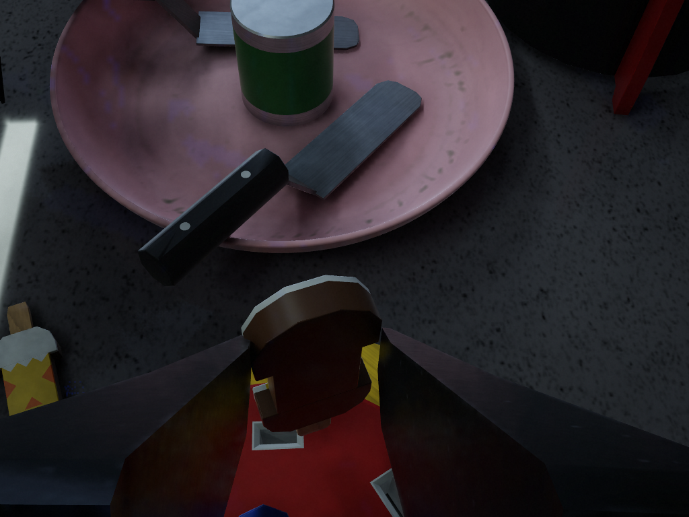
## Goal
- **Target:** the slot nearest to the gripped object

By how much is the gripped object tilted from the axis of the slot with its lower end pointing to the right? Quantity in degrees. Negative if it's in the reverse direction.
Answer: -0.6
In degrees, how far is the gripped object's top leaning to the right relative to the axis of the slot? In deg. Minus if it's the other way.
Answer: 0.6
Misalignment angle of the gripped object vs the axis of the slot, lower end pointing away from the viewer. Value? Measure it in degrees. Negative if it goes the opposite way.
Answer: -0.5
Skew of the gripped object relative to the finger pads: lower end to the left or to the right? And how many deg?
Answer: Right, 3.3°
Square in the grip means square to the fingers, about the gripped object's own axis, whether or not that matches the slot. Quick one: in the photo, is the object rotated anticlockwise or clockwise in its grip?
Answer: It's rotated anticlockwise in its grip.
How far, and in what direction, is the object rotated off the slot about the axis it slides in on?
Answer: 17.3 degrees counterclockwise
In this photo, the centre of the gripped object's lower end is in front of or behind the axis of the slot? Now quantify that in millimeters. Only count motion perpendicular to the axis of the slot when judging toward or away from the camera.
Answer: In front, 2.9 mm
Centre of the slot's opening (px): (277, 434)
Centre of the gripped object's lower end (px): (312, 429)
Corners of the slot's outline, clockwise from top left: (256, 425), (299, 423), (299, 444), (256, 446)
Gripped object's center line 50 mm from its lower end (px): (312, 346)
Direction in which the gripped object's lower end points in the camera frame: [-0.04, 0.54, 0.84]
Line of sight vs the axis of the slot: 18.5°
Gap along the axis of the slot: 9.2 mm
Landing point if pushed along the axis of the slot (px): (313, 441)
